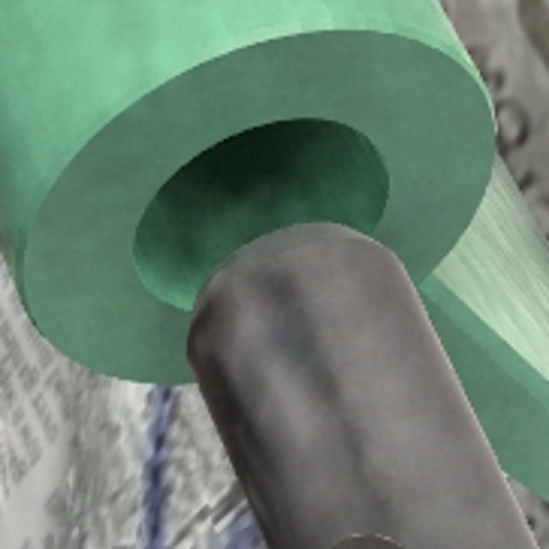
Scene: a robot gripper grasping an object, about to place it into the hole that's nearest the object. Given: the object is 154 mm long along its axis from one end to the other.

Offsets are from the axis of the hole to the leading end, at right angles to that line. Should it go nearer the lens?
No

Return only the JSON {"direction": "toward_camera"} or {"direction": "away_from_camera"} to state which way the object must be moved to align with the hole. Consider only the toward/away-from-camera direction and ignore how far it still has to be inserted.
{"direction": "away_from_camera"}

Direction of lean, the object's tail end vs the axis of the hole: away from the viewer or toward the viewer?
Away

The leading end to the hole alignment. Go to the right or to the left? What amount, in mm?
Right, 0.6 mm
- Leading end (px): (282, 282)
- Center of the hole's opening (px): (264, 219)
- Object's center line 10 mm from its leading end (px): (350, 431)
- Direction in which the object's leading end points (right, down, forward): [-0.36, -0.82, 0.45]
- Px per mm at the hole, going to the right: 18.0
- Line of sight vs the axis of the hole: 53°
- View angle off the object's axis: 58°
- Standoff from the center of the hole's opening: 6.0 mm
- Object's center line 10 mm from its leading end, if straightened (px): (350, 423)
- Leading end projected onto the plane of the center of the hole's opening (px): (244, 202)
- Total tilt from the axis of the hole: 4°
